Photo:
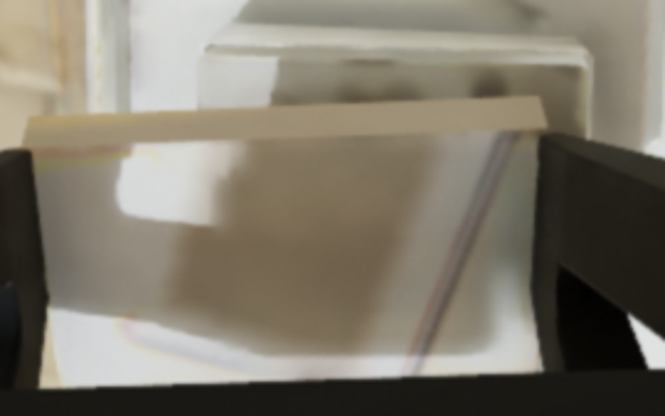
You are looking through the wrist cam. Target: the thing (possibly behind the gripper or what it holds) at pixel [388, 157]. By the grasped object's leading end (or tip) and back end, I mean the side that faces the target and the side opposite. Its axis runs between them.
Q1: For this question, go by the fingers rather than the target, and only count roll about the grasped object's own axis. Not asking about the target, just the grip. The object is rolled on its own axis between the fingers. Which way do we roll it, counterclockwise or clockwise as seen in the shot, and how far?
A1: Clockwise, 2°

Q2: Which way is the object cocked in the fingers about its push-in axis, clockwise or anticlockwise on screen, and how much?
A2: anticlockwise, 2°

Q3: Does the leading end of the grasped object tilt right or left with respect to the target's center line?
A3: Left

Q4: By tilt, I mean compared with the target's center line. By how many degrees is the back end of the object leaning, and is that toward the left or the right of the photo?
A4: 11°, toward the right.

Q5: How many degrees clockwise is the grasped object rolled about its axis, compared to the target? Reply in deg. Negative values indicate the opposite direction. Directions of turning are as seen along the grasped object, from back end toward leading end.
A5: -1

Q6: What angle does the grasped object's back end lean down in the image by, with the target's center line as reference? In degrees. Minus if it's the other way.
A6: 22

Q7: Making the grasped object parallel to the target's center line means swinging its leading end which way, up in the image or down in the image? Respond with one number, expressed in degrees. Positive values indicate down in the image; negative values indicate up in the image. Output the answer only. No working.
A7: 22

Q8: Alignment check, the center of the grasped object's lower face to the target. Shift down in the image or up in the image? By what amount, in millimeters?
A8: Up, 0.3 mm
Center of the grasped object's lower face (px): (293, 225)
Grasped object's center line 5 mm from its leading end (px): (294, 257)
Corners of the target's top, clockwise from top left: (193, 53), (595, 63), (588, 264), (196, 245)
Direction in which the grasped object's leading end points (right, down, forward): [-0.03, -0.53, 0.85]

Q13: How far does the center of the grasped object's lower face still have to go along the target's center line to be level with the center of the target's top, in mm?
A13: Hard to tell from nearly end-on: about 26 to 44 mm. A side view would help.
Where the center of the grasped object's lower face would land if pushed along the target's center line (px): (350, 158)
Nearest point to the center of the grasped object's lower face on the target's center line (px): (340, 225)
